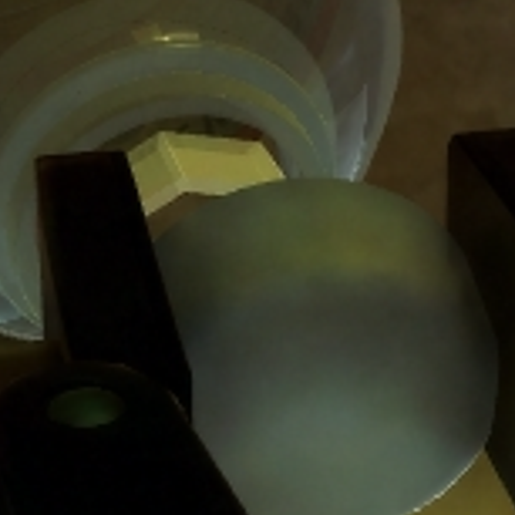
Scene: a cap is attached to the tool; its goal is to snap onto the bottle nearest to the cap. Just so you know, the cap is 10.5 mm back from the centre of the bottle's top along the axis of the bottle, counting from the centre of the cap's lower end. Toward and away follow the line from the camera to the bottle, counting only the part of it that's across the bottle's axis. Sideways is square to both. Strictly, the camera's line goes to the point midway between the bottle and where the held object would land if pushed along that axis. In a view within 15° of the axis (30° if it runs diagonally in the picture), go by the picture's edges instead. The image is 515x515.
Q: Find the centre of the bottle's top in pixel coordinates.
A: [201, 291]

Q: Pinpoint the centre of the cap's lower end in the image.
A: [292, 324]

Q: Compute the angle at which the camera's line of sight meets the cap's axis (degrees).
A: 39.4°

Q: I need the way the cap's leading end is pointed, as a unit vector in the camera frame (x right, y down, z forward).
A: [-0.01, -0.52, 0.85]

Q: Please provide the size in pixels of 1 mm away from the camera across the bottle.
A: 9.7

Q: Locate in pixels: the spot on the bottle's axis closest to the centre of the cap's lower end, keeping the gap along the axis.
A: [236, 366]

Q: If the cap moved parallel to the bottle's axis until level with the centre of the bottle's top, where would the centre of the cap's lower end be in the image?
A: [254, 251]

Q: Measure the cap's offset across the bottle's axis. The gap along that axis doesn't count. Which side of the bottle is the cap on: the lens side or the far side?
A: the lens side

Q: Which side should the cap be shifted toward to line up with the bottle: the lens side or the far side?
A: the far side
